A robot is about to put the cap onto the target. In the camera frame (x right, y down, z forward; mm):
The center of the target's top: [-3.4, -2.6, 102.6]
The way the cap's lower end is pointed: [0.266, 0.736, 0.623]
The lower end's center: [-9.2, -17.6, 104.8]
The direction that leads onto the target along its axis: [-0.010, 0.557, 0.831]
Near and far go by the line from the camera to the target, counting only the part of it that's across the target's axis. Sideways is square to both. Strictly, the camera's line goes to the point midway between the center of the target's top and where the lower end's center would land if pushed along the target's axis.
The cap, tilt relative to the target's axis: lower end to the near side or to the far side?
near side
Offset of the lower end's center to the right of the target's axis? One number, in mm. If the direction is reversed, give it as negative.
-5
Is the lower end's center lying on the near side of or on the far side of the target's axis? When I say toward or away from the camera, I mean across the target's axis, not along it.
far side
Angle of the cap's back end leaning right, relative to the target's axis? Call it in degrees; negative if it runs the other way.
-14.6
